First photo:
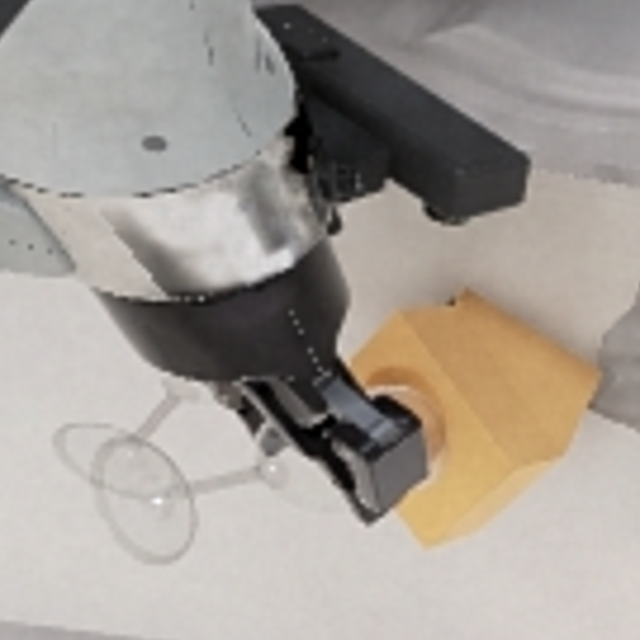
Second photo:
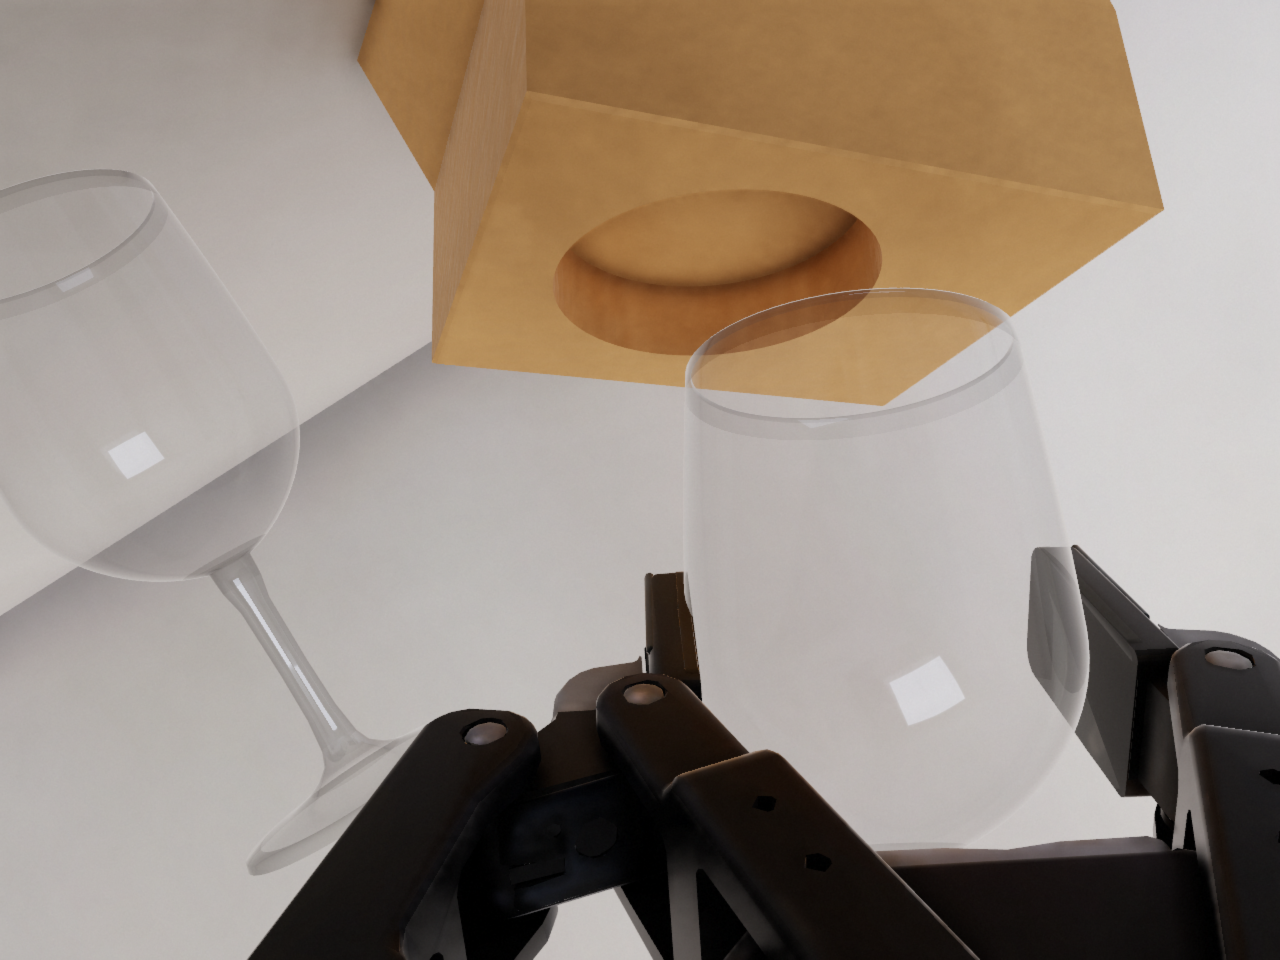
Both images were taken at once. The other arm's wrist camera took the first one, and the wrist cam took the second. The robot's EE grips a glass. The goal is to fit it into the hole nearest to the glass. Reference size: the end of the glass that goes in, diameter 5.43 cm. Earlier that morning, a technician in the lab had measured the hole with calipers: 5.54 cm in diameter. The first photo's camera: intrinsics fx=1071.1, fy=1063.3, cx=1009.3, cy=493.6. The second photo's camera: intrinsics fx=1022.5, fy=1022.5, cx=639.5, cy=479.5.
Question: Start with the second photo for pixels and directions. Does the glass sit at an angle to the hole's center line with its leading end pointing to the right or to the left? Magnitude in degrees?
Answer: right, 1 deg
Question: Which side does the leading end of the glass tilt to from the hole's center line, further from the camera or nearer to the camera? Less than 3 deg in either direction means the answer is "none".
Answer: none
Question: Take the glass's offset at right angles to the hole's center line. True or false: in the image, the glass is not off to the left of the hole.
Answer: True
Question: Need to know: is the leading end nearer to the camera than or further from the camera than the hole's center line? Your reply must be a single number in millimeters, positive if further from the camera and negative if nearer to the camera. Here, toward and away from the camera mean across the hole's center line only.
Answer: -1
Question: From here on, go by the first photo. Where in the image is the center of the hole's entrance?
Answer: [402, 417]
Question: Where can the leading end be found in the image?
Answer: [406, 437]
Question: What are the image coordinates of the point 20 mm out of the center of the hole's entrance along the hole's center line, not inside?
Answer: [371, 423]
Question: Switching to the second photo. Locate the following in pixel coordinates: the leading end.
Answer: [846, 361]
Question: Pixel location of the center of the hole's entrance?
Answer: [716, 284]
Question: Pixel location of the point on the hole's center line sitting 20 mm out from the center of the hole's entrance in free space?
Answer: [725, 393]
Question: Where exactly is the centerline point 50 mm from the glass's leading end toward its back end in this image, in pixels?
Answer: [882, 677]
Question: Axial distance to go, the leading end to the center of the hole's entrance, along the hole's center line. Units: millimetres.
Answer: 18 mm
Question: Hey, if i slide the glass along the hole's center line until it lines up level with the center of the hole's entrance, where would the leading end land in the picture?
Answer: [834, 265]
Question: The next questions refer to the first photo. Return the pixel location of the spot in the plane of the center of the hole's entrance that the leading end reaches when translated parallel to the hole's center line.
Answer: [433, 431]
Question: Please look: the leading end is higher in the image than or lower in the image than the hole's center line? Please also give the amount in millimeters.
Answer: lower, 10 mm
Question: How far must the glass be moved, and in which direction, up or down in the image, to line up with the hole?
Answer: 10 mm up
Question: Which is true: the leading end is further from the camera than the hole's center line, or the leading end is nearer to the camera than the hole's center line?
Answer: nearer
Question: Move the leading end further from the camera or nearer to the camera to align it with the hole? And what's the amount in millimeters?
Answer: further, 17 mm
